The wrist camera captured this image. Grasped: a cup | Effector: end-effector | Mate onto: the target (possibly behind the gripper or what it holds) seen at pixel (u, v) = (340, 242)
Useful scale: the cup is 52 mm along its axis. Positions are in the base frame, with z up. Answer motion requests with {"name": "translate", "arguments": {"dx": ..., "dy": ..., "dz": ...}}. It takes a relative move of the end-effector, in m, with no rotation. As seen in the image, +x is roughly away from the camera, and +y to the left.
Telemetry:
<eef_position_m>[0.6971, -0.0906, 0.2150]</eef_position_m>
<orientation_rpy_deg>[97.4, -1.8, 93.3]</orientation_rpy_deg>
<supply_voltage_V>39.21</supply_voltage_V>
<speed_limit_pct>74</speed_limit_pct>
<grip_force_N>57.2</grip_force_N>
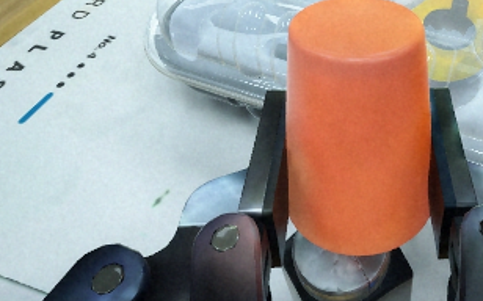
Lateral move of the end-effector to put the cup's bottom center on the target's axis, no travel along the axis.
{"name": "translate", "arguments": {"dx": -0.0022, "dy": 0.0070, "dz": 0.0000}}
